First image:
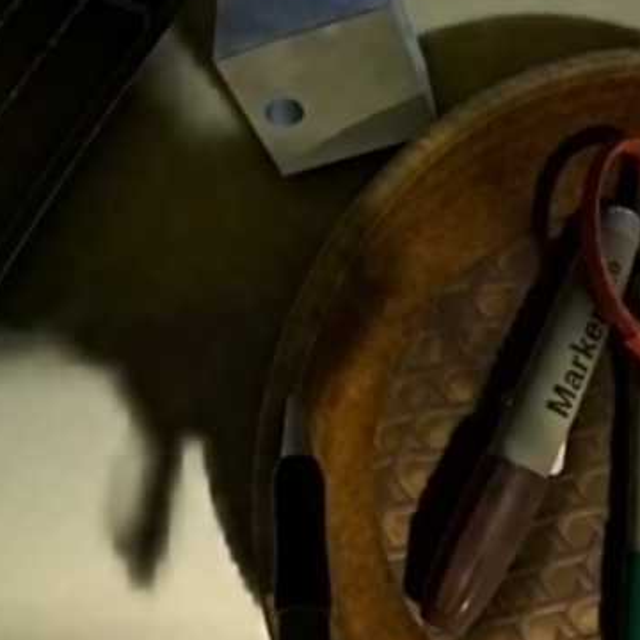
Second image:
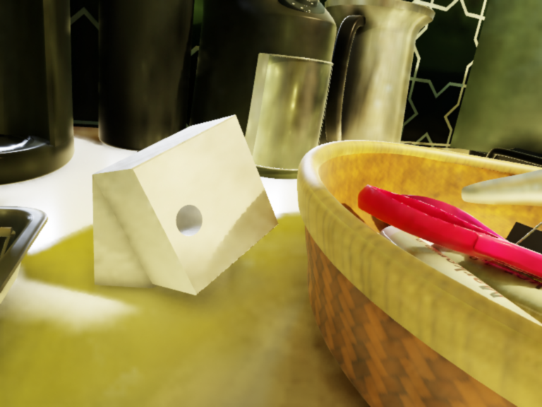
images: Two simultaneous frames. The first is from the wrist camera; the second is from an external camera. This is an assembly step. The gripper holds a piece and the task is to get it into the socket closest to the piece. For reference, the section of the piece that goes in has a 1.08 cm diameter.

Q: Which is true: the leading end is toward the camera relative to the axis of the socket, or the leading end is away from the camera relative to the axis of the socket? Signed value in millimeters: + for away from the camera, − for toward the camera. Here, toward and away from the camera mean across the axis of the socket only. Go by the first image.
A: -7
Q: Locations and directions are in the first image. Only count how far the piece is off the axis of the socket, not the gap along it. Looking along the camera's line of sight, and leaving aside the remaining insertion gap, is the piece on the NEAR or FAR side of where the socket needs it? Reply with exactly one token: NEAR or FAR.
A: NEAR
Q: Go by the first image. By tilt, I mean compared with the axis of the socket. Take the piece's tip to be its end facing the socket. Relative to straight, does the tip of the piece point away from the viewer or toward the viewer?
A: away
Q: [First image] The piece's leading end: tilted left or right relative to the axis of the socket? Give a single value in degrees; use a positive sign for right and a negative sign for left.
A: 0.9
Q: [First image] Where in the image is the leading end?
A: (295, 396)
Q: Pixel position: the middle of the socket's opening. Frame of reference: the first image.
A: (284, 112)
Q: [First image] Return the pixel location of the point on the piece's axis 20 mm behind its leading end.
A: (298, 480)
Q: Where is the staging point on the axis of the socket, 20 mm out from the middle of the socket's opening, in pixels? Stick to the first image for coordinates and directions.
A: (285, 162)
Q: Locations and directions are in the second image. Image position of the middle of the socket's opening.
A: (189, 220)
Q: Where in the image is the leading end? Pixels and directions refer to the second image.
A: (463, 194)
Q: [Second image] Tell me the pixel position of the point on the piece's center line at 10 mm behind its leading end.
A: (522, 189)
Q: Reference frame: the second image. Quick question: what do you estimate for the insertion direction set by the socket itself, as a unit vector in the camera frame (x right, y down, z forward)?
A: [-0.71, 0.01, 0.70]
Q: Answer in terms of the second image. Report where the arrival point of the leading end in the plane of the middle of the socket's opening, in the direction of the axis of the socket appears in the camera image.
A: (188, 200)
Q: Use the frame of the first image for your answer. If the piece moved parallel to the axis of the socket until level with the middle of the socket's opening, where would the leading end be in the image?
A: (285, 94)
